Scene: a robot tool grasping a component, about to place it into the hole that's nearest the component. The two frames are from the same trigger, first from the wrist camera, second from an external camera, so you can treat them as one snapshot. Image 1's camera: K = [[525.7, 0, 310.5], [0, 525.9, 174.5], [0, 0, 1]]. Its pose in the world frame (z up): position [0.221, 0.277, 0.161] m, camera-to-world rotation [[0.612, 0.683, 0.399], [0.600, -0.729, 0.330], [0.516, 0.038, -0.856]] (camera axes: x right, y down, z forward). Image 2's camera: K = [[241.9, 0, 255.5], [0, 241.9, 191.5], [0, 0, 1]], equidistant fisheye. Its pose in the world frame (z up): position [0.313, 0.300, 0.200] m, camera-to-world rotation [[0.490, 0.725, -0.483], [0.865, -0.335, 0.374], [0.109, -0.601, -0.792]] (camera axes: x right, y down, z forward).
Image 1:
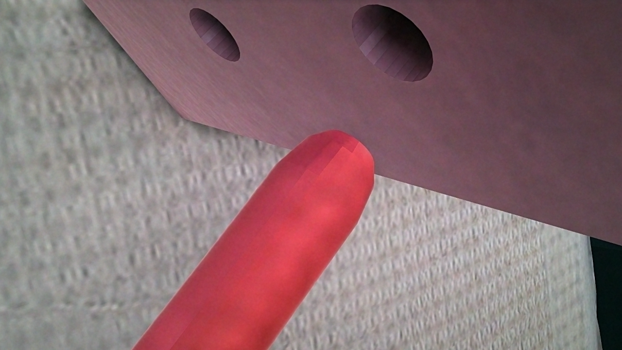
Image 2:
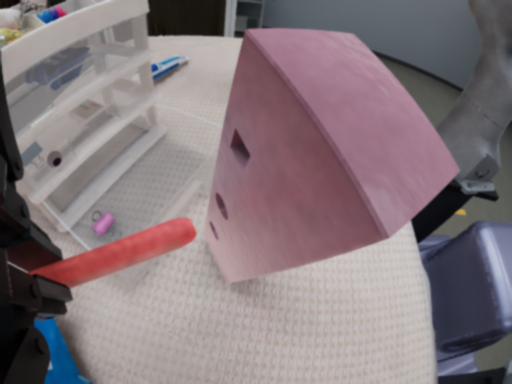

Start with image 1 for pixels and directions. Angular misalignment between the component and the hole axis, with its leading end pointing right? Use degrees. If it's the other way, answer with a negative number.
-1.1

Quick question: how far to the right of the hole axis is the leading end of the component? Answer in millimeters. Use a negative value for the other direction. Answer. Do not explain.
+5.5

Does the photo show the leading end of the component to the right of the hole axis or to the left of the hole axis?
right

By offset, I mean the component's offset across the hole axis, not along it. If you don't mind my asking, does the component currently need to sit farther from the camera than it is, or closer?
closer

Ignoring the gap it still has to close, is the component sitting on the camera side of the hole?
No

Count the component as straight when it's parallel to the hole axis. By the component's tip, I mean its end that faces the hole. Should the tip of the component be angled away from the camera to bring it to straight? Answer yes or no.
no
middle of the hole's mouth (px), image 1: (391, 45)
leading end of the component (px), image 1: (349, 150)
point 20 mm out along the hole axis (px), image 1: (317, 131)
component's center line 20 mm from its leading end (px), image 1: (271, 251)
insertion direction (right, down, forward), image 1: [0.60, -0.73, 0.33]
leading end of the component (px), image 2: (193, 227)
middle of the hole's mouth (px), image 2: (221, 206)
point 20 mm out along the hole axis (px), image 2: (186, 220)
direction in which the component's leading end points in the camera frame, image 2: [0.86, -0.30, 0.41]
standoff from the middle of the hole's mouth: 18.3 mm
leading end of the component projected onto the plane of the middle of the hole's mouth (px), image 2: (226, 214)
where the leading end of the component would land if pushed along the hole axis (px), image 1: (412, 71)
